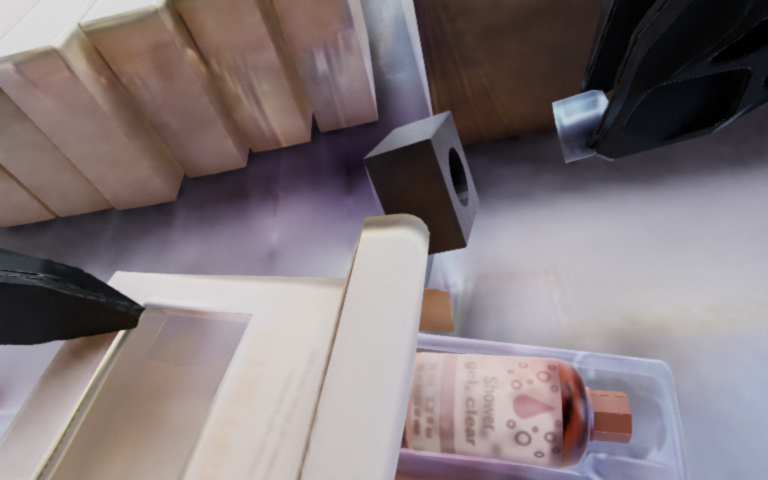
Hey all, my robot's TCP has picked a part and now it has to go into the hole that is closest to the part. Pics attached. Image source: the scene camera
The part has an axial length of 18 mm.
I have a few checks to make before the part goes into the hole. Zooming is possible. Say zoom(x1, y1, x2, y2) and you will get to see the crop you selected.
zoom(390, 30, 630, 270)
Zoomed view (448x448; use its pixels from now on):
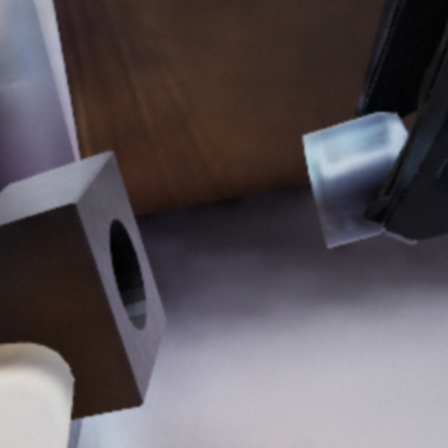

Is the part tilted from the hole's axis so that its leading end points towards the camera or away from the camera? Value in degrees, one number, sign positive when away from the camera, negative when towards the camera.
0.8

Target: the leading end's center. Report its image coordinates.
(315, 192)

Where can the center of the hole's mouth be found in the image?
(128, 274)

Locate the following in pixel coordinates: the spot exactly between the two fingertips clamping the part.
(379, 172)

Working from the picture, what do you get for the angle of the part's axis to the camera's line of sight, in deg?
88.0

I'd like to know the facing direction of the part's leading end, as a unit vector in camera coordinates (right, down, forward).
[-0.88, 0.20, 0.43]

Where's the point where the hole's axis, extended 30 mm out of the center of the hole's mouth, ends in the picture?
(318, 223)

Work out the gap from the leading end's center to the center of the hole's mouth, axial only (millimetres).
30.5

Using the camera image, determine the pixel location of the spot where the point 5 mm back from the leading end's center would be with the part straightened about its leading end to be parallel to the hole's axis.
(350, 182)

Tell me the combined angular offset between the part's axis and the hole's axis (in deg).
1.0
